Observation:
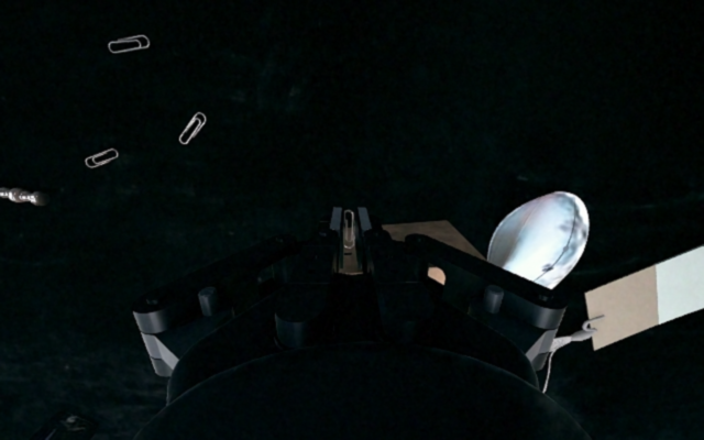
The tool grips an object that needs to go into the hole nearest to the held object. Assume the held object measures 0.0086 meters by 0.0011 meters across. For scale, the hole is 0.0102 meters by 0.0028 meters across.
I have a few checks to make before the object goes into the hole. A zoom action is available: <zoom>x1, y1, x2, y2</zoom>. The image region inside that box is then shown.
<zoom>310, 190, 430, 310</zoom>
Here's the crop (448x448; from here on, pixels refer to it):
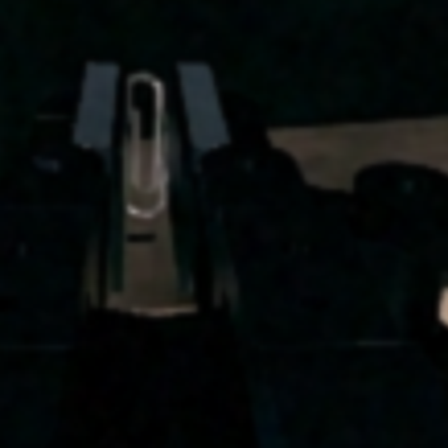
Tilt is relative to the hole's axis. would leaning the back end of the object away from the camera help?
yes
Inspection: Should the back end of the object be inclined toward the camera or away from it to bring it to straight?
The back end should be inclined 12° away from the camera.
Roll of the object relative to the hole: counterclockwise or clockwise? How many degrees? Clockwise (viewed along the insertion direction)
Hard to tell from this view: probably between 19 degrees clockwise and 21 degrees counterclockwise. I'd look again from closer, or from another side.
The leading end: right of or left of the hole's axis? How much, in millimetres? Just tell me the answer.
3.6 mm right
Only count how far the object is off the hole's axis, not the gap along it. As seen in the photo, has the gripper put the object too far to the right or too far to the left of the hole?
It has put it too far to the right.
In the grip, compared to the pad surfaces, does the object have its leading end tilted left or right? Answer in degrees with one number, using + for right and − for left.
-2
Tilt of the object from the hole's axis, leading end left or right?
left
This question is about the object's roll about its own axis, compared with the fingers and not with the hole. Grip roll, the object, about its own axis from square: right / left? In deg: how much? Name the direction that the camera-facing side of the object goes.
Can't tell exactly from this view: probably between 35 degrees left and 5 degrees right. A closer look or another angle would help.
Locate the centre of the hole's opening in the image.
(124, 238)
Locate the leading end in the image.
(142, 215)
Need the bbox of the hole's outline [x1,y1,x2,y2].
[95, 233, 152, 244]
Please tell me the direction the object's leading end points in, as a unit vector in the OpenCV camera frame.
[-0.04, 0.85, 0.52]
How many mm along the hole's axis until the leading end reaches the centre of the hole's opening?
4.8 mm
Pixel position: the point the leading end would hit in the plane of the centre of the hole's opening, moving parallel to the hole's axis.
(144, 239)
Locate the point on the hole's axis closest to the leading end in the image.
(122, 215)
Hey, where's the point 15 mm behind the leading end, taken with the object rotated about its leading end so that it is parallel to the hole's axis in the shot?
(134, 138)
